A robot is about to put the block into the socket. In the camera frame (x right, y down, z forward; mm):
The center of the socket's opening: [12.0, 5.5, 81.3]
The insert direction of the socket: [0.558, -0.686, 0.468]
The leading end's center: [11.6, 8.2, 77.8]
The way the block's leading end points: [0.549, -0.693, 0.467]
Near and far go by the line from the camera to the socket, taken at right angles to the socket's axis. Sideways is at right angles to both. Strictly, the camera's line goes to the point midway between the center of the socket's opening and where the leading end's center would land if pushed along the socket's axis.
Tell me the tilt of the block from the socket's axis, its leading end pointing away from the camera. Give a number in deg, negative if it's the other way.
0
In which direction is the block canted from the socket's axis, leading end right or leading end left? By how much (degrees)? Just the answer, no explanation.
Left, 1°
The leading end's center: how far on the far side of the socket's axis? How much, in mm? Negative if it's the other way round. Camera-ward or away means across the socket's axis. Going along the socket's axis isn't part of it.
-1.7
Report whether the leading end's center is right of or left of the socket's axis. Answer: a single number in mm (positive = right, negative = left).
1.8
